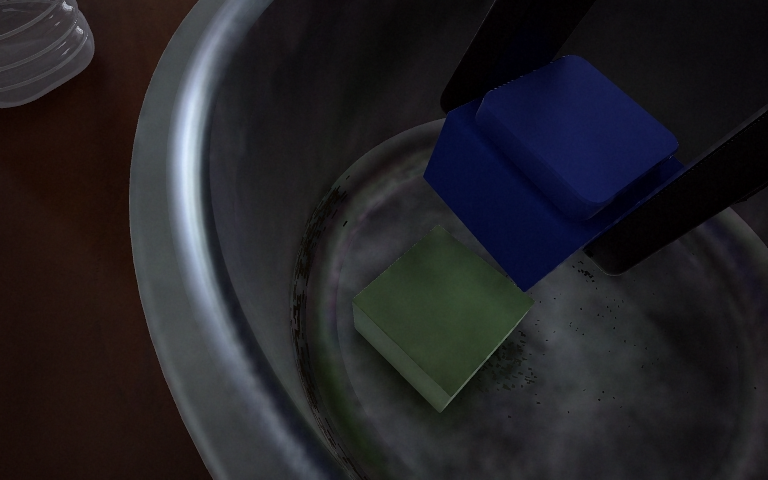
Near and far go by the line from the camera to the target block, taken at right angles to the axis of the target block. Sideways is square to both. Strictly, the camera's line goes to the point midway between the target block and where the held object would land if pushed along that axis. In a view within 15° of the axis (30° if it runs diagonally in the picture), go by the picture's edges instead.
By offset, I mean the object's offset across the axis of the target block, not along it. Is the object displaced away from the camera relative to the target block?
Yes

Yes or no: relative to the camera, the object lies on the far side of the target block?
Yes

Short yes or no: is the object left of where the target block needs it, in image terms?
No

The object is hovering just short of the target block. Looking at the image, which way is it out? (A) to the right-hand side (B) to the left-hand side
A

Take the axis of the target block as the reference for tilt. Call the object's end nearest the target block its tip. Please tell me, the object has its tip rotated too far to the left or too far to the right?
Too far to the left.

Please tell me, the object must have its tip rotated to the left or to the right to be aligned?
To the right.

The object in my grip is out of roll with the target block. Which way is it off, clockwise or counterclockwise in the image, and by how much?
Clockwise, by 8°.

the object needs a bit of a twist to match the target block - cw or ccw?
ccw
